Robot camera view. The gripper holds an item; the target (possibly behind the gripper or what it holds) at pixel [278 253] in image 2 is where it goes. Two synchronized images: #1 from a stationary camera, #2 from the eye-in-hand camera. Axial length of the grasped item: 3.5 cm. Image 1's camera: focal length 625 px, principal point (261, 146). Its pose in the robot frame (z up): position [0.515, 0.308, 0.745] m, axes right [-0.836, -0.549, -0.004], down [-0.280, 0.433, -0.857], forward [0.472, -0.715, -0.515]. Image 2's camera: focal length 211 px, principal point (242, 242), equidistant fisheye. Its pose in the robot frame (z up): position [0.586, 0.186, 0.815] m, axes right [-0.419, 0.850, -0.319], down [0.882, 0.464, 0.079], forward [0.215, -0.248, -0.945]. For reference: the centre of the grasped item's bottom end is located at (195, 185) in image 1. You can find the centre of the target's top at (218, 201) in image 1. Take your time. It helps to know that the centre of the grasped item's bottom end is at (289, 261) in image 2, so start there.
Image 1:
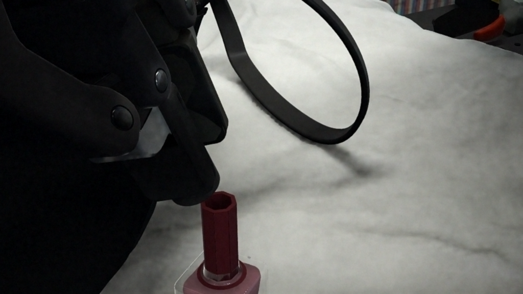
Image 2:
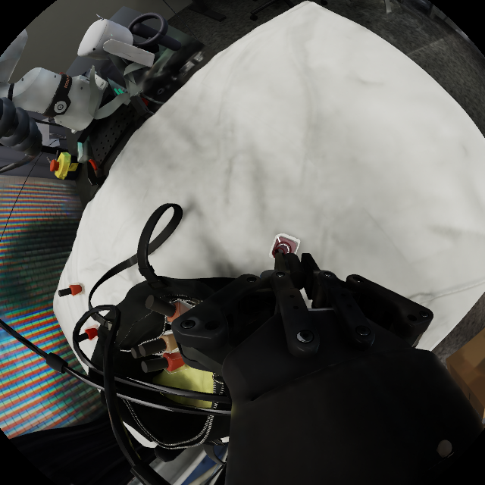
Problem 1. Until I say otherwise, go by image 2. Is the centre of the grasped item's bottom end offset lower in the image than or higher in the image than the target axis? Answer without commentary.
lower

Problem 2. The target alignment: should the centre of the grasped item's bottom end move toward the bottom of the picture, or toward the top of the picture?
up

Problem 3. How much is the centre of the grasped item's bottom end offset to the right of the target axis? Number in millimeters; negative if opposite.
12.0

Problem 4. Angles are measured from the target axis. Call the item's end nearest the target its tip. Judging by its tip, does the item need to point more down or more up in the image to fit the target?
down

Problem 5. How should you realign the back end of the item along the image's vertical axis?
Tilt it up
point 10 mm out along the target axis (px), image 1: (217, 177)
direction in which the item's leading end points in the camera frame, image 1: [0.30, 0.68, 0.67]
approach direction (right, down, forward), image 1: [0.00, 0.86, 0.52]
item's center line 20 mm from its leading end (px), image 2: (293, 272)
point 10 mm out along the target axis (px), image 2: (277, 255)
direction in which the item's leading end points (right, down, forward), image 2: [0.06, -0.34, 0.94]
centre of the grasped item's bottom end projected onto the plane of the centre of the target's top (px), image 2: (291, 258)
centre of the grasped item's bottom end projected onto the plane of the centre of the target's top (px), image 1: (197, 222)

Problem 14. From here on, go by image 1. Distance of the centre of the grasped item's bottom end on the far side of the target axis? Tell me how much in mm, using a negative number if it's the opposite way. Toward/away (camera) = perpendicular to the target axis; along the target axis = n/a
-10.6

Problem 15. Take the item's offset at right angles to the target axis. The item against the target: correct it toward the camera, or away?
away

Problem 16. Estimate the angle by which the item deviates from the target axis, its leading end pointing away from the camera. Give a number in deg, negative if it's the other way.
11.3

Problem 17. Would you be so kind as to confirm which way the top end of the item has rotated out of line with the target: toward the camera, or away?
Toward

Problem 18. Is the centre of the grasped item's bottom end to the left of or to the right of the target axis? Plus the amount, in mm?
left, 7.3 mm

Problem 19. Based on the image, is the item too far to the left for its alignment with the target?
Yes
